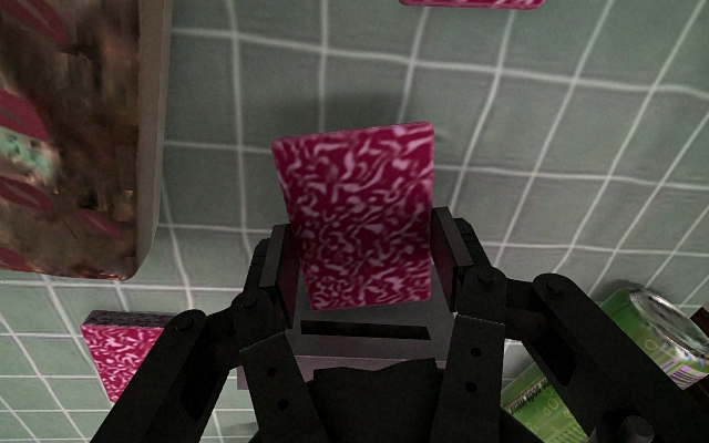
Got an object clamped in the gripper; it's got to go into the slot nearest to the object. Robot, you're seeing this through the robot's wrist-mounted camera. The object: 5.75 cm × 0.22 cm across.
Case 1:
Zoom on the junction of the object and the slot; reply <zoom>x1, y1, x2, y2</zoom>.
<zoom>180, 93, 530, 443</zoom>
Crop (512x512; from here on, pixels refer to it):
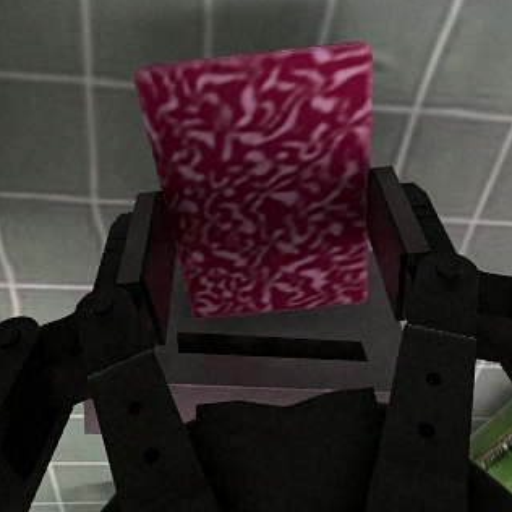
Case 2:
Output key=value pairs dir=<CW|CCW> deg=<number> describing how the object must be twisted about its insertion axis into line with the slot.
dir=CCW deg=2
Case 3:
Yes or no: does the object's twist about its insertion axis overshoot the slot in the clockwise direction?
Yes
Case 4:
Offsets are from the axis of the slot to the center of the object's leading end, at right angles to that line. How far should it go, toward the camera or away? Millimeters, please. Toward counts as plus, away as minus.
+6.3 mm
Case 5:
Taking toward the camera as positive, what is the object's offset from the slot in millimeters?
-6.3 mm
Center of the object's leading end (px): (278, 310)
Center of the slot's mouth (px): (273, 346)
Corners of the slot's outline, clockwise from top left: (177, 332), (362, 341), (368, 361), (176, 352)
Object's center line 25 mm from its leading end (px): (272, 254)
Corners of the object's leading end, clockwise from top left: (195, 316), (362, 300), (363, 305), (195, 321)
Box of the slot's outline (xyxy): [176, 332, 368, 361]
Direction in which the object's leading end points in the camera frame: [0.10, 0.81, 0.57]
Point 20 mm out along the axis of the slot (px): (284, 305)
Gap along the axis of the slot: 10.3 mm
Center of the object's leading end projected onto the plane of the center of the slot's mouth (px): (272, 331)
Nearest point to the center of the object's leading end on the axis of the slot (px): (279, 326)
